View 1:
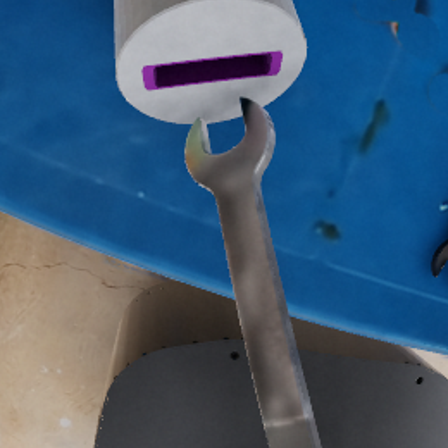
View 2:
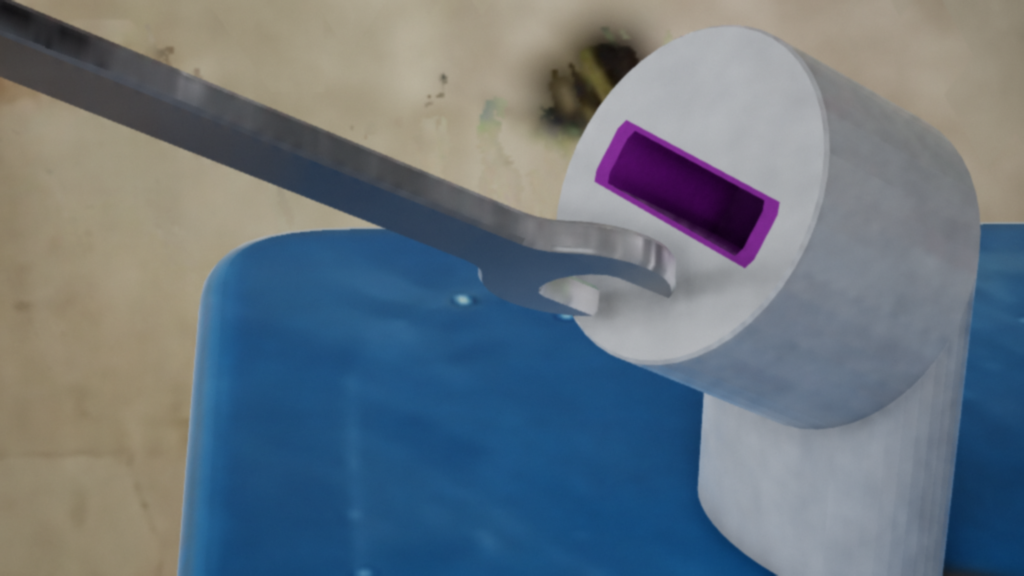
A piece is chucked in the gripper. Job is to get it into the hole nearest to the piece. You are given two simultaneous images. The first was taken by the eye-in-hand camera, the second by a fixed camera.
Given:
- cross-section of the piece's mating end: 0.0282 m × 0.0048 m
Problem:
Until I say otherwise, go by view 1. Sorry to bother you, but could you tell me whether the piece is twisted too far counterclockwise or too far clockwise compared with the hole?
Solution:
Counterclockwise
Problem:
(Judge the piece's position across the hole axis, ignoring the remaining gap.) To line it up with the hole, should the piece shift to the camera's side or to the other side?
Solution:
the camera's side
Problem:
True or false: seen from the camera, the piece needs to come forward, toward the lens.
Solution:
True
